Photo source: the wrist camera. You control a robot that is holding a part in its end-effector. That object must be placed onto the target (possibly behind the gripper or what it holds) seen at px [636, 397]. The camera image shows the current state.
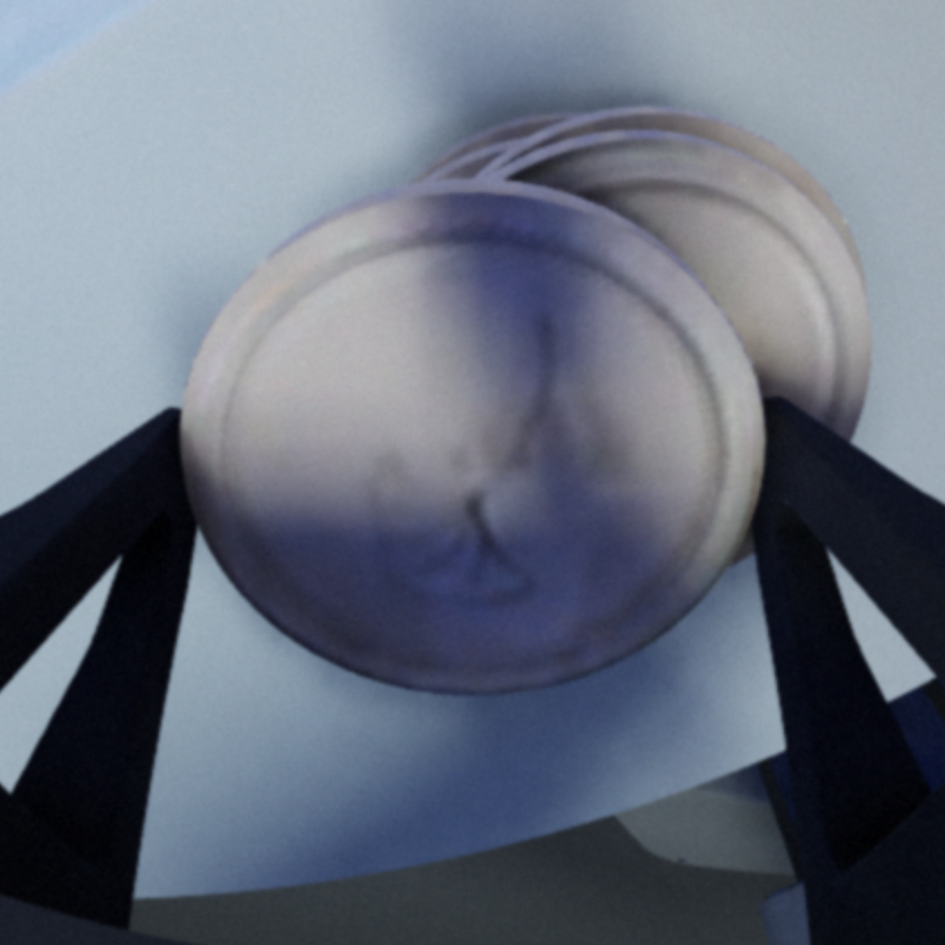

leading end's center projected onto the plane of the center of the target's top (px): (472, 421)
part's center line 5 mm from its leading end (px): (471, 474)
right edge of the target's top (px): (875, 335)
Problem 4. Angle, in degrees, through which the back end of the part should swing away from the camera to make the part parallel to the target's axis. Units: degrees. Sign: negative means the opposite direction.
0
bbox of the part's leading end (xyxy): [197, 177, 749, 661]
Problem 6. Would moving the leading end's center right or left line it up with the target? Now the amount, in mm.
right, 25 mm
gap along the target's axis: 11 mm
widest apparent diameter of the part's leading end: 553 px
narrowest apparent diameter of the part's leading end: 482 px
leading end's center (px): (472, 456)
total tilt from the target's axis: 1°
